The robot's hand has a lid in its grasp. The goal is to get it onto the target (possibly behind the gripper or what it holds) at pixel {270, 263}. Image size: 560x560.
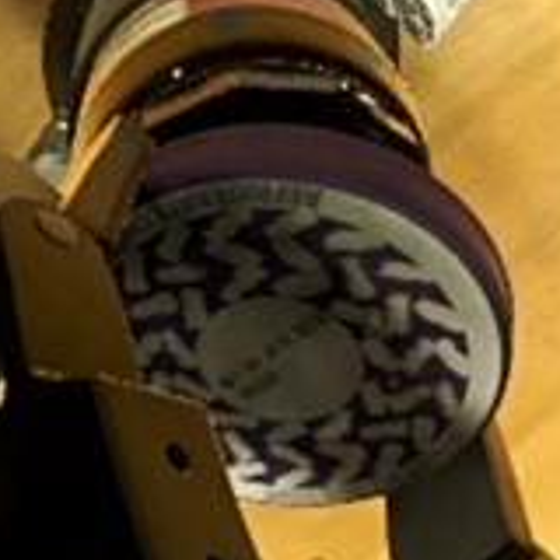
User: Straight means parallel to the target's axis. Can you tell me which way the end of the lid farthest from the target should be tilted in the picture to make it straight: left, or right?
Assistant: Right
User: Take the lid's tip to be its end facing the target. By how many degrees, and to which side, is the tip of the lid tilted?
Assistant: 15° to the right
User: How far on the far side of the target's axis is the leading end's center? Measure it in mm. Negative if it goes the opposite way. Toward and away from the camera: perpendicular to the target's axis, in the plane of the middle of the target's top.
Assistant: 2
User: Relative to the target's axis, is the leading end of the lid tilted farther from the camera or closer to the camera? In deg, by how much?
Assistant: 8° closer
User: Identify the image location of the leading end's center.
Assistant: (286, 322)
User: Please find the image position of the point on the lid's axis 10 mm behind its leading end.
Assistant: (277, 369)
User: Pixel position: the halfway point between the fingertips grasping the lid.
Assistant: (274, 302)
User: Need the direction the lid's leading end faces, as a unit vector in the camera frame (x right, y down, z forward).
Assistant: [0.14, -0.60, 0.79]
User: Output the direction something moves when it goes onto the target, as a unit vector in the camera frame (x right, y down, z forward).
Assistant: [-0.09, -0.45, 0.89]
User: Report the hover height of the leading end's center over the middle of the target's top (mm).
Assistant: 15
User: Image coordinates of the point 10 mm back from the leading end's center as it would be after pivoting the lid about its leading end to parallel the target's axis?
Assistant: (294, 359)
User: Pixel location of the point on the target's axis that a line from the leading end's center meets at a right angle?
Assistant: (280, 309)
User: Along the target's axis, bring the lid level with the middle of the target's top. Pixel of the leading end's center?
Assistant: (275, 275)
